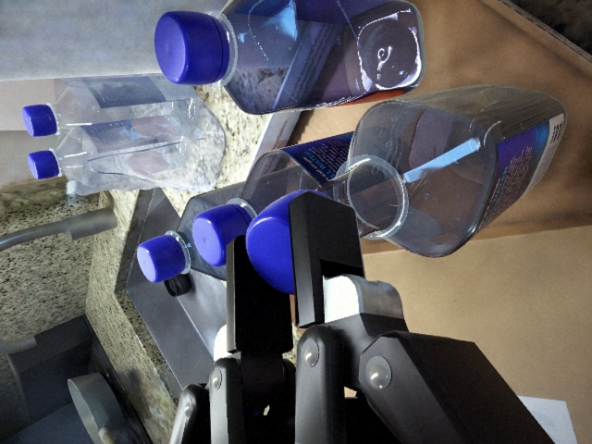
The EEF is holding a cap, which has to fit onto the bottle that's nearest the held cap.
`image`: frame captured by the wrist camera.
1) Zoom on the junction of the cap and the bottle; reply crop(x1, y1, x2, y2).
crop(200, 110, 400, 310)
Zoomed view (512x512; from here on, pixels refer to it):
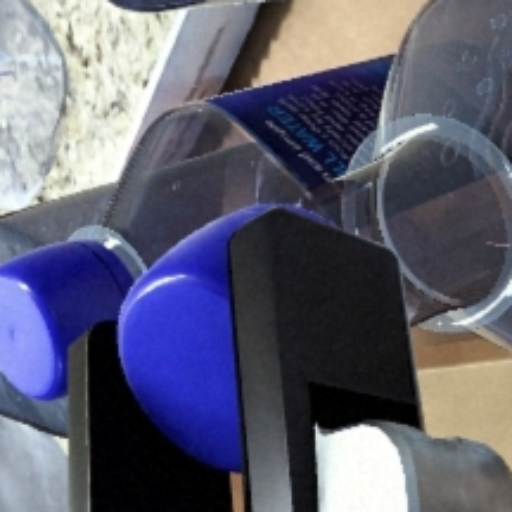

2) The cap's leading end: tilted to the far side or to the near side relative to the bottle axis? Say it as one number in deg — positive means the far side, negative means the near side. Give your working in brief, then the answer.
If it were straight, the cap would be seen about 47° from end-on
It's seen about 41° from end-on
Its back end leans 47 - 41 = 6° to the near side, so its leading end points to the far side
Answer: 6

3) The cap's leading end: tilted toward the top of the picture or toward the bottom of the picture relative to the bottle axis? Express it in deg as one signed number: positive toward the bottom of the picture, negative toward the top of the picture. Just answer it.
-10

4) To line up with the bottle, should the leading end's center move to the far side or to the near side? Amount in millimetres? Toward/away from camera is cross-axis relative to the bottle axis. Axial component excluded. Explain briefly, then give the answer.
Leading end at [295, 301], bottle at [353, 261]
Gap along the axis ≈ 7.2 mm
Pushed straight on, it lands at [329, 285]
Its miss has a component of 32.0 px to the far side
Scale that way ≈ 5.27 px/mm
Offset = 32.0 / 5.27 = 6.1 mm
Answer: Near side, 6.1 mm
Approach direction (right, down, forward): [0.69, -0.30, 0.66]
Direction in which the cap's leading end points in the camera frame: [0.53, -0.42, 0.74]
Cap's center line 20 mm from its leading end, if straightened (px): [187, 351]
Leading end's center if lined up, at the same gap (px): [319, 277]
